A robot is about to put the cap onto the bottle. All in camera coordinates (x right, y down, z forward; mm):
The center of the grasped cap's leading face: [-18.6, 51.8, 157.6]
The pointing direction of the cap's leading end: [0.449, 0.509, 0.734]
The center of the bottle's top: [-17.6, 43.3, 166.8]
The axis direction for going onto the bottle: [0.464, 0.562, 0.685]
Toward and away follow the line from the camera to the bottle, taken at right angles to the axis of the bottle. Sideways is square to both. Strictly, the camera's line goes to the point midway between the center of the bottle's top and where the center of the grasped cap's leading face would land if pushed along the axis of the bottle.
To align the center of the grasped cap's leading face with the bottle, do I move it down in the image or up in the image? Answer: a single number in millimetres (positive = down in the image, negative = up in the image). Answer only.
-10
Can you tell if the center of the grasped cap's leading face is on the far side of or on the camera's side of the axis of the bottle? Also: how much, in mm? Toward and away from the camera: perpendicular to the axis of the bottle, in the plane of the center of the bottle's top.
7 mm to the camera's side
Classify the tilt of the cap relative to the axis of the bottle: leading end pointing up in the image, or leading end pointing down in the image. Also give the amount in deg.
3° up
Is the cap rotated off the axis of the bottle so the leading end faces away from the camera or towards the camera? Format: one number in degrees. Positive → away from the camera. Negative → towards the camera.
3
